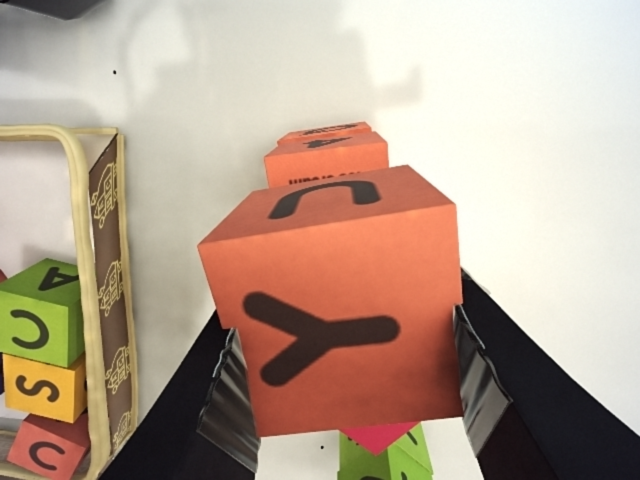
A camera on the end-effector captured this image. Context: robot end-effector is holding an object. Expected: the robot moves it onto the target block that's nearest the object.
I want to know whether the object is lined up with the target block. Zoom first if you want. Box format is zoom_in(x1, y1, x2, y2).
zoom_in(140, 130, 440, 430)
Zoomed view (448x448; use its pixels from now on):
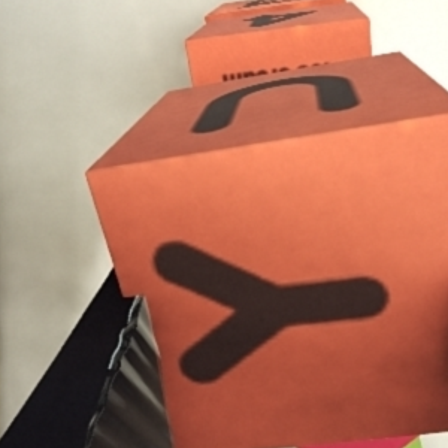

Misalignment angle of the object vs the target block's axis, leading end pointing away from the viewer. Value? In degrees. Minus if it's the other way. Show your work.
Leading end at [300, 180]
30 mm back along its center line: [301, 243]
If it were straight, that would be at [301, 247]
The difference has a component of 3.4 px toward the viewer
At about 5.15 px/mm, that's 3.4 / 5.15 = 0.7 mm
Its tail end leans asin(0.7 / 30) = 1° that way, so its leading end points away from the viewer
So: +1

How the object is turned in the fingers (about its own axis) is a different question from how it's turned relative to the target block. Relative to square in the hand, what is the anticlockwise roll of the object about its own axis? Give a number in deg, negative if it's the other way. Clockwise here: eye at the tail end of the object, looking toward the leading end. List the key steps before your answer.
Across its leading end, its midline runs from [192, 196] to [412, 163]
Square in the fingers, that would run from [192, 194] to [412, 165]
So it's rolled about 1° anticlockwise
So: +1

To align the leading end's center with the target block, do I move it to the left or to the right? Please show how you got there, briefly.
Leading end at [300, 180], target block at [286, 118]
Gap along the axis ≈ 34.8 mm
Pushed straight on, it lands at [299, 132]
Its miss has a component of 13.9 px to the right
Scale that way ≈ 3.58 px/mm
Offset = 13.9 / 3.58 = 3.9 mm
So: left

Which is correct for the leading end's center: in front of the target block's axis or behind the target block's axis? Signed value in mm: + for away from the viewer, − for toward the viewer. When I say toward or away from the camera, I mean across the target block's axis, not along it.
+4.0

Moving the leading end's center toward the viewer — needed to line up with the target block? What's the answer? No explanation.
yes

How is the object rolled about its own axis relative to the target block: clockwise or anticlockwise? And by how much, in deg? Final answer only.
3 deg anticlockwise

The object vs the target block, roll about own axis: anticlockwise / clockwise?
anticlockwise

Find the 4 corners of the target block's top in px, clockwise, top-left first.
[182, 39], [371, 16], [381, 191], [212, 207]

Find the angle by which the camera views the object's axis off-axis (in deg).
21
